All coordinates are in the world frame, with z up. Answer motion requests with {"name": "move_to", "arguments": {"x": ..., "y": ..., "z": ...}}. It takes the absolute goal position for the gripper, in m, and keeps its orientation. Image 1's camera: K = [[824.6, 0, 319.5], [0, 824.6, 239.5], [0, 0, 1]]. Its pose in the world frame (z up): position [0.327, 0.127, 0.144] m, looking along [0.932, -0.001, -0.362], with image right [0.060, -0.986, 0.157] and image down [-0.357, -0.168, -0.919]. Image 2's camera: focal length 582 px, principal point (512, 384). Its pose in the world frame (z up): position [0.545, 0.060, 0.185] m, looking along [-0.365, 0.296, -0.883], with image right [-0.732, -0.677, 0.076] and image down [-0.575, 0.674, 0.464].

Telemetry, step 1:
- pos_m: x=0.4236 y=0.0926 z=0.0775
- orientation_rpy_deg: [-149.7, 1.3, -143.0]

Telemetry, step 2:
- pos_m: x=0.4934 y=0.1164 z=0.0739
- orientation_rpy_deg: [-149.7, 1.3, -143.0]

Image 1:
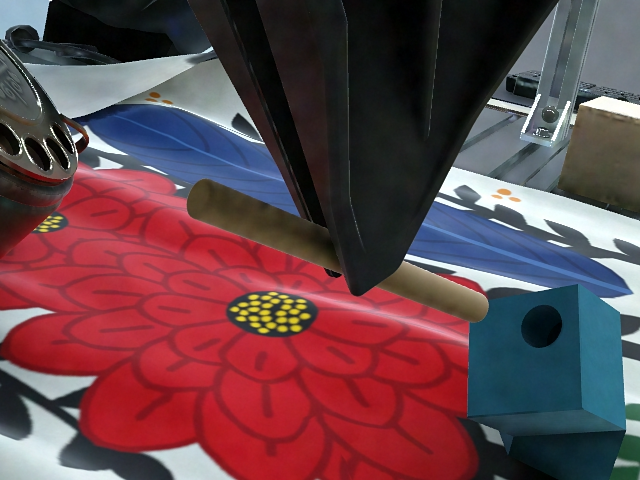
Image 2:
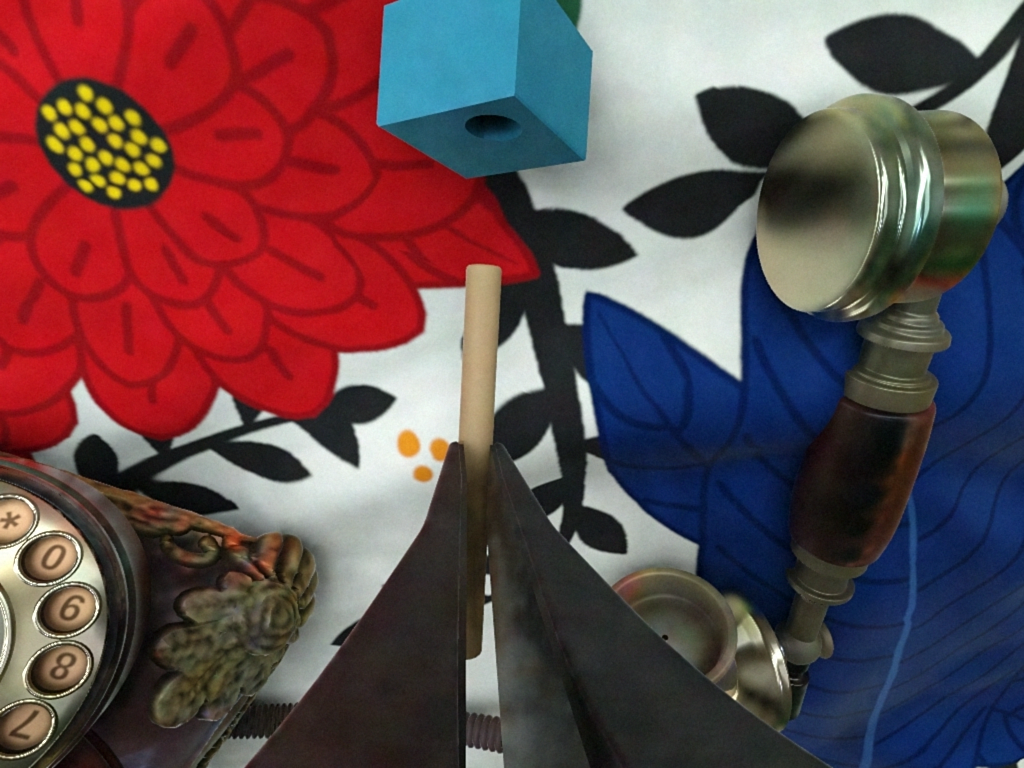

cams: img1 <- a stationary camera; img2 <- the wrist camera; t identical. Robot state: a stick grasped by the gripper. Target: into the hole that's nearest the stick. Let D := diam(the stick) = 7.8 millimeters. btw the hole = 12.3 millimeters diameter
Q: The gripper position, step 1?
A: x=0.4236 y=0.0926 z=0.0775
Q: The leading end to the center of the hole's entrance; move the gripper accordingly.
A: {"name": "move_to", "arguments": {"x": 0.5098, "y": 0.0943, "z": 0.0645}}
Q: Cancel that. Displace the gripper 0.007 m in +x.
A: {"name": "move_to", "arguments": {"x": 0.5004, "y": 0.1164, "z": 0.0739}}
